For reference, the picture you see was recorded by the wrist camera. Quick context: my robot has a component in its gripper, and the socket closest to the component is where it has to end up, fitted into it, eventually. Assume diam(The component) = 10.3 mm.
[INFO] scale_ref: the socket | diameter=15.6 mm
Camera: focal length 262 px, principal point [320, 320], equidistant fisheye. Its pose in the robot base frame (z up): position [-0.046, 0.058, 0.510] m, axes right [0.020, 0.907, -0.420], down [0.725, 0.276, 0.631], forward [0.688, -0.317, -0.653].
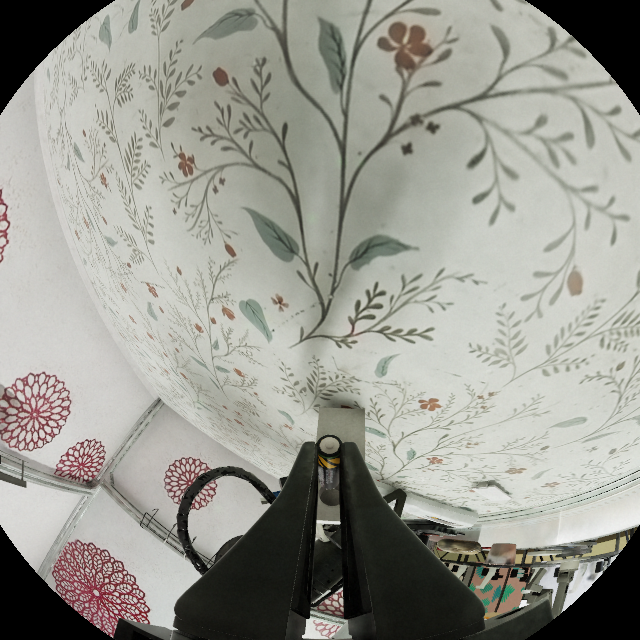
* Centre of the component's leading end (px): [329, 480]
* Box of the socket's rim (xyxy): [318, 481, 345, 506]
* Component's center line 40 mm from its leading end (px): [329, 448]
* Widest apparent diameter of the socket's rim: 27 px
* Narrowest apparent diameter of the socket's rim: 25 px
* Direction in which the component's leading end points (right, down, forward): [0.03, 0.81, 0.59]

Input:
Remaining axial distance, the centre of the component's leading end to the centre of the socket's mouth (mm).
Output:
Hard to tell from nearly end-on: roughly 7 to 25 mm. A look from the side would help.
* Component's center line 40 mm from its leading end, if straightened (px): [330, 460]
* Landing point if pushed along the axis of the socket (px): [328, 487]

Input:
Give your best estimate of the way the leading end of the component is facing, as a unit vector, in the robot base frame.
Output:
[0.99, 0.06, 0.11]

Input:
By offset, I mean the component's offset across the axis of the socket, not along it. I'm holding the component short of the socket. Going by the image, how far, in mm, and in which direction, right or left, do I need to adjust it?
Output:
2.0 mm, right

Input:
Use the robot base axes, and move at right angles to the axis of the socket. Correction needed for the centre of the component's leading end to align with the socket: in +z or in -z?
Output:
+z

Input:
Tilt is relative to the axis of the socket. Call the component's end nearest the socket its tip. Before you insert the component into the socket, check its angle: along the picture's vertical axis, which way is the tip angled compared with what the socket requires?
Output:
Down

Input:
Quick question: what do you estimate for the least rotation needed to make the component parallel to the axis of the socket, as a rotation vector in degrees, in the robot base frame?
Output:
[0, 6, -3]

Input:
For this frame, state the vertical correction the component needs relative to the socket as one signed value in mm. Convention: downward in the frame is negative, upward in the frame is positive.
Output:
-4.0 mm

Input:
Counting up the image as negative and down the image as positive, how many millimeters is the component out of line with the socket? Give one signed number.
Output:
-4.0 mm

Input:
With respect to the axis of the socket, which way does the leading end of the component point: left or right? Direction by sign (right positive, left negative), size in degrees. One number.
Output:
0
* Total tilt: 7°
